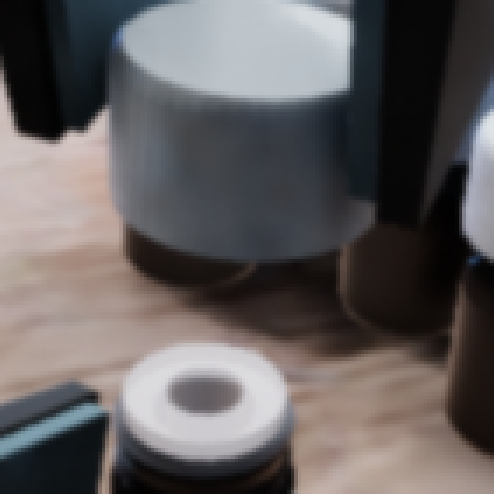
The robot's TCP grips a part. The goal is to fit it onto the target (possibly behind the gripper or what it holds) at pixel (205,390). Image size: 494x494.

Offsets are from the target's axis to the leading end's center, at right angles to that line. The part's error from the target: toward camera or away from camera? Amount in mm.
Away from camera, 7 mm.
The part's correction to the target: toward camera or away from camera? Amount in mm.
Toward camera, 7 mm.
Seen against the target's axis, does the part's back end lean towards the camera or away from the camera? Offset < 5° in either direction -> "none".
none
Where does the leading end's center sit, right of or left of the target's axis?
right
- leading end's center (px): [247, 191]
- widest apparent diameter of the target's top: 164 px
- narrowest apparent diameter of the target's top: 99 px
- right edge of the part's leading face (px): [381, 198]
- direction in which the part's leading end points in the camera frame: [-0.13, 0.83, 0.54]
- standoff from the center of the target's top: 20 mm
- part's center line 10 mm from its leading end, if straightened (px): [251, 102]
